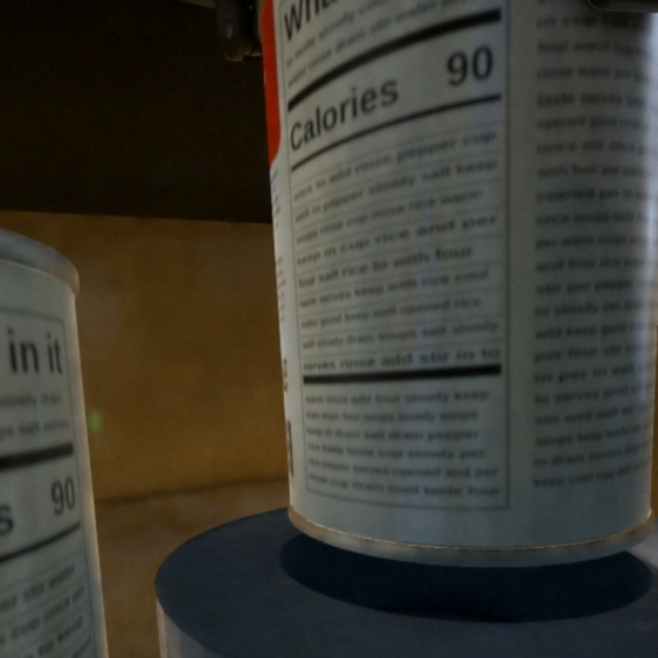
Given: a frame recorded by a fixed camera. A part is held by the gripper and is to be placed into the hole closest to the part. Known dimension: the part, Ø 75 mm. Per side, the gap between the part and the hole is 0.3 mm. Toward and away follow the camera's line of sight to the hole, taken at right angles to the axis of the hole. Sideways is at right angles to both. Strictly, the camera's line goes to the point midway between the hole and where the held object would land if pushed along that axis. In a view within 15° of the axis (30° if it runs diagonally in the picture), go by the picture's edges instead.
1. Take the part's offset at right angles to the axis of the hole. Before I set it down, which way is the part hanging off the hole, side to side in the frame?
Right
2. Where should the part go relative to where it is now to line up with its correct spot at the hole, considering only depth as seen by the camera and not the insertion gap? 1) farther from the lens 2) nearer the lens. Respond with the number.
2
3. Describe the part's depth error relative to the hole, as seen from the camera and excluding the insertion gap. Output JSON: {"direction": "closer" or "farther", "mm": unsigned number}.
{"direction": "farther", "mm": 4.3}
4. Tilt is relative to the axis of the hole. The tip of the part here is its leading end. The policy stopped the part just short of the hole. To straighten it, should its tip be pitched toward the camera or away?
Its tip should be pitched toward the camera.
